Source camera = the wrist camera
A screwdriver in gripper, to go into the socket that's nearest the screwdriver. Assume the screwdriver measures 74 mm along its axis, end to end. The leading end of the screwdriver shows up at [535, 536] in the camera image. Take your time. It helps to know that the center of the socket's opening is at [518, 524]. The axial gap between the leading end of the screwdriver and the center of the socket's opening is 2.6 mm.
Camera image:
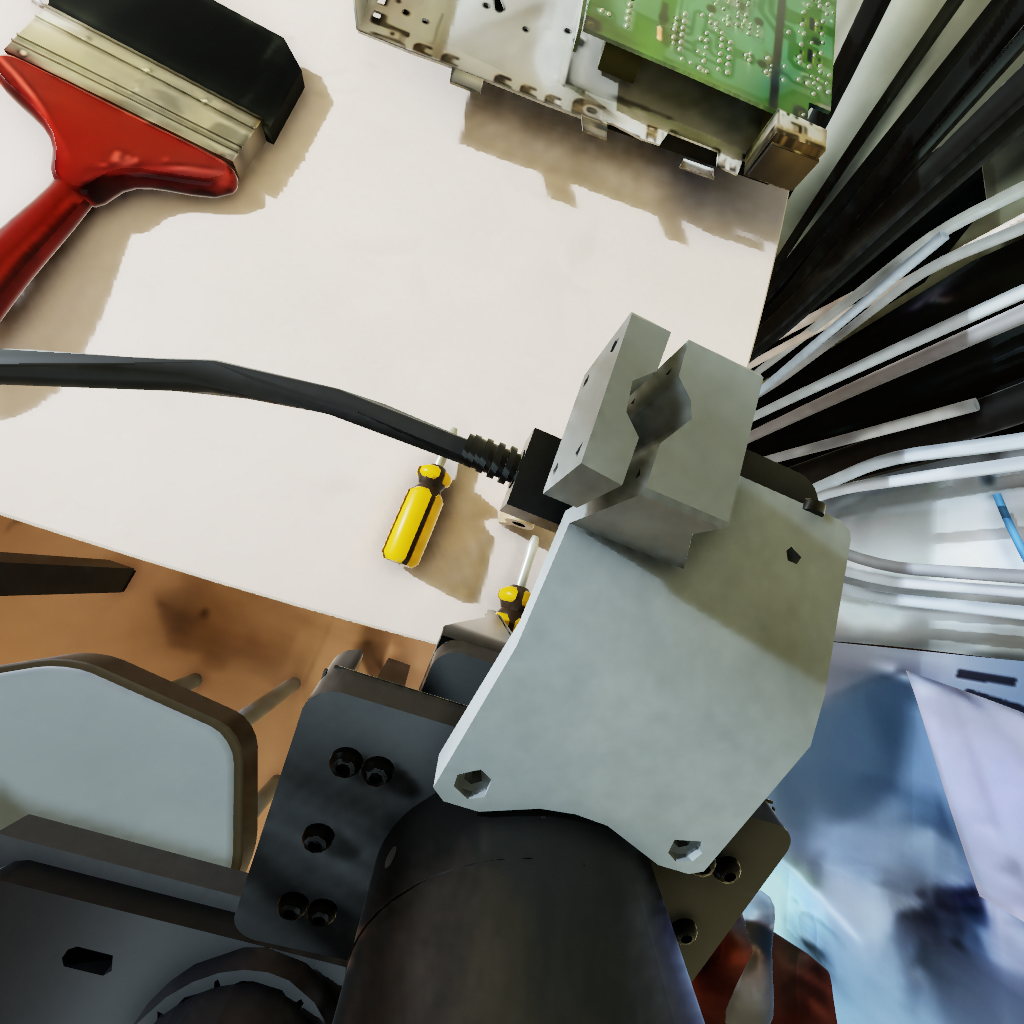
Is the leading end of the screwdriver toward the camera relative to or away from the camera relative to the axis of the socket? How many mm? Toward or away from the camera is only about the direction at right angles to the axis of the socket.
Can't tell exactly from this view: somewhere between 0.0 mm and 10.0 mm away. A closer look or another angle would help.

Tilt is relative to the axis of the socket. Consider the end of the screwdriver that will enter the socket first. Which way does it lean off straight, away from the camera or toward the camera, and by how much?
Away from the camera, 7°

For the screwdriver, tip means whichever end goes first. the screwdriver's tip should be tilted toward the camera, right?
yes

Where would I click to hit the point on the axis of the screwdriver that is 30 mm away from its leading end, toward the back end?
[516, 598]

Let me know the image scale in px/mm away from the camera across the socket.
0.4

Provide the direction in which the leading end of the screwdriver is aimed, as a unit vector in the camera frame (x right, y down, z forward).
[0.29, -0.89, 0.34]

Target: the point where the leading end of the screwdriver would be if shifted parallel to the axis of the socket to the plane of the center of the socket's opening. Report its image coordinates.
[537, 531]
